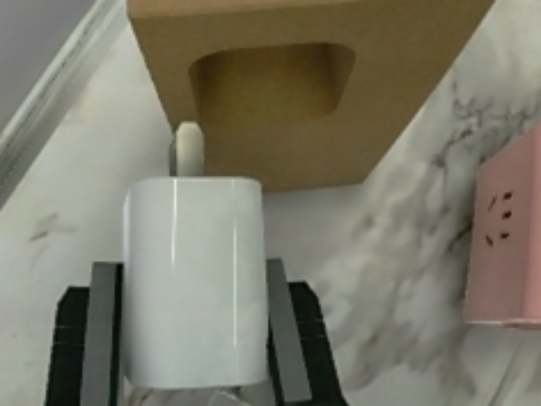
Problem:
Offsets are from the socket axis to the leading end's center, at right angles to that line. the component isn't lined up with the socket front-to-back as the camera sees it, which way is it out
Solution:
back, away from the camera
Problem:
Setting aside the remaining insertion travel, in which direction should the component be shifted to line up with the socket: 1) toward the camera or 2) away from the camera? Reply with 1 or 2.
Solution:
1
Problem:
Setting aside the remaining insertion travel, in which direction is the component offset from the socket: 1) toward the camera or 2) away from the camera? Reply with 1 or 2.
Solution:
2
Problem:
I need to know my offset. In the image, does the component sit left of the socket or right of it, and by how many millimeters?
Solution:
Left of it, 19.0 mm
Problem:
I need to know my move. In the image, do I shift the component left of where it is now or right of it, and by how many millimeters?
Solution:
Right of it, 19.0 mm
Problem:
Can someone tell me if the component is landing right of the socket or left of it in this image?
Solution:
It's landing left of it.
